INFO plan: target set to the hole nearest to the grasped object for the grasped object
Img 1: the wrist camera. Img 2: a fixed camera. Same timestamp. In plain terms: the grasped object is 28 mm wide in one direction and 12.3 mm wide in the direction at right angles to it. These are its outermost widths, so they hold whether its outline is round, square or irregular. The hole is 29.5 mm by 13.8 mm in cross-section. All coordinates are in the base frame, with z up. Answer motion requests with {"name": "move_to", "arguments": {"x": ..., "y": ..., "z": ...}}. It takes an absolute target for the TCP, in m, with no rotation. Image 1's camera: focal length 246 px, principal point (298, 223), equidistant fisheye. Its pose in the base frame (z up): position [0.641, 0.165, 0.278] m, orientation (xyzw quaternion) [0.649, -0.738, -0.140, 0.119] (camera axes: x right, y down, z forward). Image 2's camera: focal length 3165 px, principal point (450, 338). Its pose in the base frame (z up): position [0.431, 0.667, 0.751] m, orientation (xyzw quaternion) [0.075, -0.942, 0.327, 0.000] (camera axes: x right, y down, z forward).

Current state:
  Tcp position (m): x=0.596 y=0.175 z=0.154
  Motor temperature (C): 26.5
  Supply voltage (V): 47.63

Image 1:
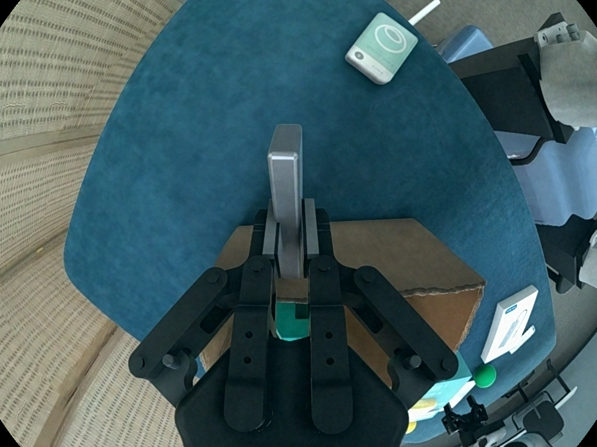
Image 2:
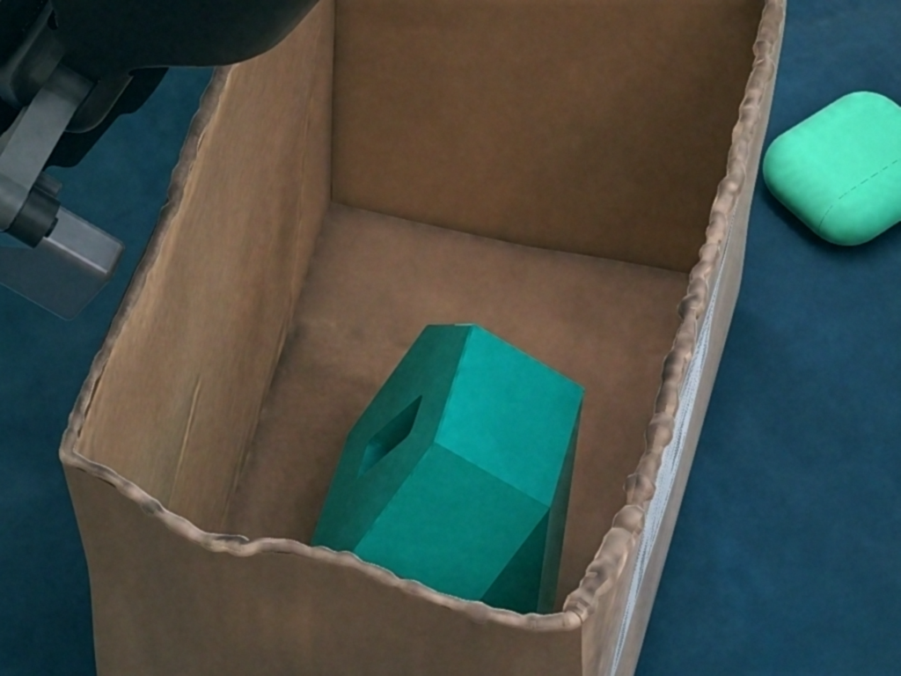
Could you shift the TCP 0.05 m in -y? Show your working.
Now at x=0.596 y=0.175 z=0.154
Move by x=0.000 y=-0.050 z=0.000
x: 0.596 + 0.000 = 0.596
y: 0.175 - 0.050 = 0.125
z: 0.154 + 0.000 = 0.154
=> {"name": "move_to", "arguments": {"x": 0.596, "y": 0.125, "z": 0.154}}
